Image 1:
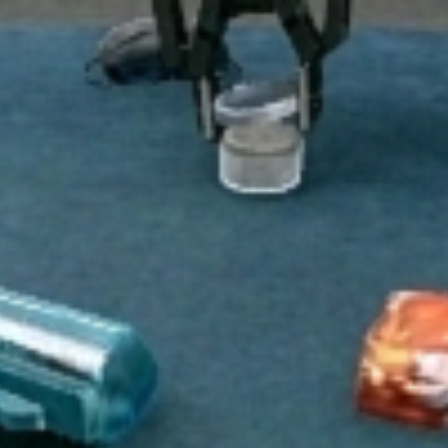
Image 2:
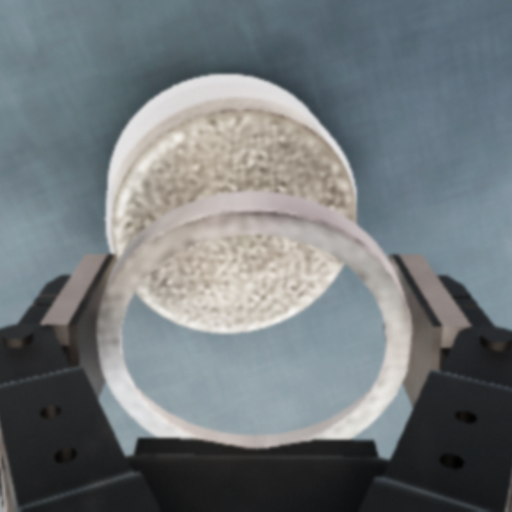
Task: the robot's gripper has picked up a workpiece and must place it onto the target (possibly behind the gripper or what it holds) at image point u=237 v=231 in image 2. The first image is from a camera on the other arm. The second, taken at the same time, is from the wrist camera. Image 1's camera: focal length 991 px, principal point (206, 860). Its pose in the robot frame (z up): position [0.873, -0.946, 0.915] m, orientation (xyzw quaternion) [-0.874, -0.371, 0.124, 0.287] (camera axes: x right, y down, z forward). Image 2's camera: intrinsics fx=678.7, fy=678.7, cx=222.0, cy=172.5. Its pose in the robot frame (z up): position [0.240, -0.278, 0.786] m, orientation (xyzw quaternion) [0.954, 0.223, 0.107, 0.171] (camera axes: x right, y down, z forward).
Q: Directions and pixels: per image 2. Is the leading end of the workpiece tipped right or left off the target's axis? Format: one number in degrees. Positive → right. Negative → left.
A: 10
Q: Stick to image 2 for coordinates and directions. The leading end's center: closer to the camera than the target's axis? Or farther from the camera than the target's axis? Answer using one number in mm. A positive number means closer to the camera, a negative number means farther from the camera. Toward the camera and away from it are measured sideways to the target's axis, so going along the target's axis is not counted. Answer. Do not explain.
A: -12
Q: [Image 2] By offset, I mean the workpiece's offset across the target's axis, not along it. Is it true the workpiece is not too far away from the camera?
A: No
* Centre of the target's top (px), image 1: (262, 133)
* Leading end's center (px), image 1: (258, 109)
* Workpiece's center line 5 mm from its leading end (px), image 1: (257, 100)
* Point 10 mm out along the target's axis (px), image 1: (262, 116)
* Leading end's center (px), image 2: (252, 325)
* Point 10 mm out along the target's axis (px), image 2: (244, 252)
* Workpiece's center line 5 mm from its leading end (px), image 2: (252, 341)
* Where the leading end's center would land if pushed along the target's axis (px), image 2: (239, 280)
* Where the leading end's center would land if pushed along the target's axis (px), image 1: (257, 139)
